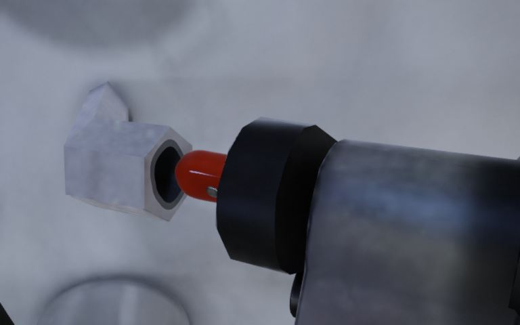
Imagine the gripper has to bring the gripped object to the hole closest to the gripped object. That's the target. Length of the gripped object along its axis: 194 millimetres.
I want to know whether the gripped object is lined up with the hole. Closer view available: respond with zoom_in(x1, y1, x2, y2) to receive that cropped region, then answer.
zoom_in(130, 100, 250, 220)
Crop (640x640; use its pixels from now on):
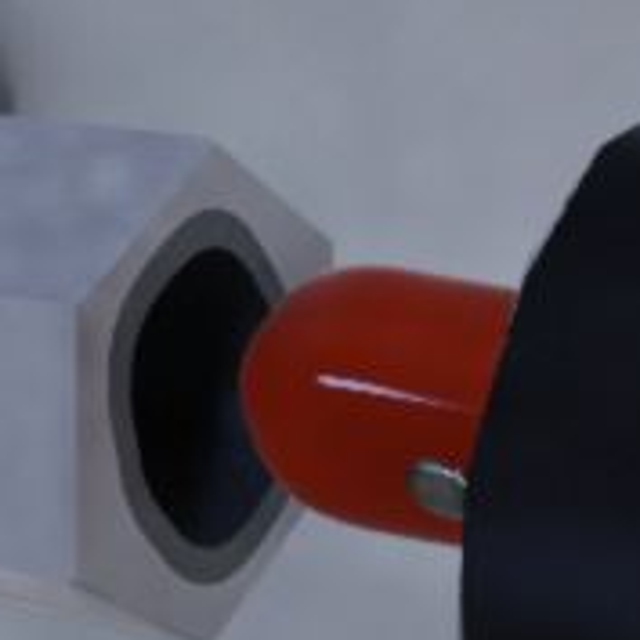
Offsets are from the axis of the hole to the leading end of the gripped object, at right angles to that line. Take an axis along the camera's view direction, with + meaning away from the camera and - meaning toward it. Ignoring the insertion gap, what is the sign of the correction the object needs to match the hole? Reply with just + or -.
+
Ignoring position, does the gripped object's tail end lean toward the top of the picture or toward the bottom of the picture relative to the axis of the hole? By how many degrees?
1° down
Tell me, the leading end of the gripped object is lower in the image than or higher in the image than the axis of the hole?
Higher
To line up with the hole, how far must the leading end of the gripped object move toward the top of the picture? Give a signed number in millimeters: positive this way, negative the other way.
-1.8
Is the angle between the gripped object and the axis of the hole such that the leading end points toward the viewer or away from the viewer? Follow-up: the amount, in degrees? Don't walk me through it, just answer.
1° toward
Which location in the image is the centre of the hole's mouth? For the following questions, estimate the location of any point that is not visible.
(214, 399)
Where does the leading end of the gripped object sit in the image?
(258, 379)
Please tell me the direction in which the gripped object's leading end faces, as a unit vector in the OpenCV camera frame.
[-0.92, -0.14, 0.37]
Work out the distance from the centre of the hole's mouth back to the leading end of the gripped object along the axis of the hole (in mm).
5.2
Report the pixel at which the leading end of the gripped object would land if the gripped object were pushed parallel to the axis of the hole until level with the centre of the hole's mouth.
(190, 368)
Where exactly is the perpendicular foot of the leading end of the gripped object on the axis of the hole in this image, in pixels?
(281, 409)
